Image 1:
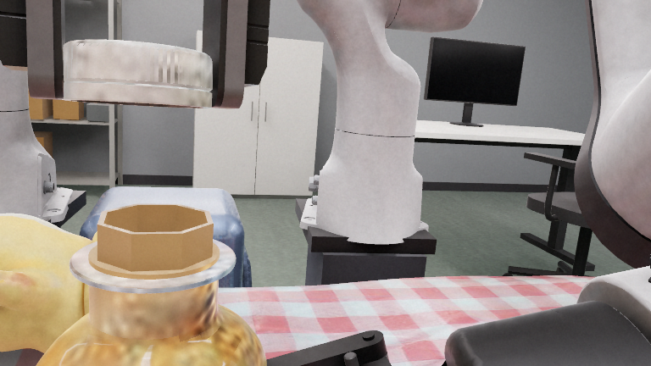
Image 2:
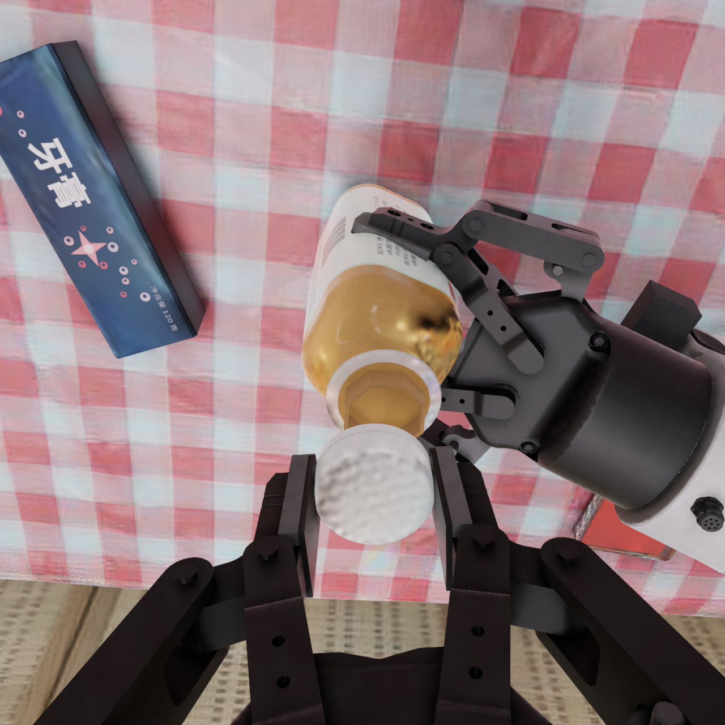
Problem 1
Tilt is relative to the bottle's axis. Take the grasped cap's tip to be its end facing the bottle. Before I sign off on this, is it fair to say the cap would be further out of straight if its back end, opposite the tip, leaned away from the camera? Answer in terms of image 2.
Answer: No

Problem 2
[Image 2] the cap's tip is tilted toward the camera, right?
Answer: no

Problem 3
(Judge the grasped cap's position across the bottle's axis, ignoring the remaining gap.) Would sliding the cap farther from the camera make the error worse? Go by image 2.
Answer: No

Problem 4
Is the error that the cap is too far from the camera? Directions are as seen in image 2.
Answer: No

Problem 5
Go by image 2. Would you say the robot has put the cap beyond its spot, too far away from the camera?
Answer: No

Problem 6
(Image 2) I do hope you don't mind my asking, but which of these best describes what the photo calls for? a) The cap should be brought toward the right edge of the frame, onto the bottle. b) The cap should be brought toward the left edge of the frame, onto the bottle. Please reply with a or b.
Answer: a

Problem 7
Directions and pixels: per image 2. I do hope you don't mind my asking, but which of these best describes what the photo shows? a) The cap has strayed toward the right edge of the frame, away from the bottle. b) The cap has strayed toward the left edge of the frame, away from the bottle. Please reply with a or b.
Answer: b

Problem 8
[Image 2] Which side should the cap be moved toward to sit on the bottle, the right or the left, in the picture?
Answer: right
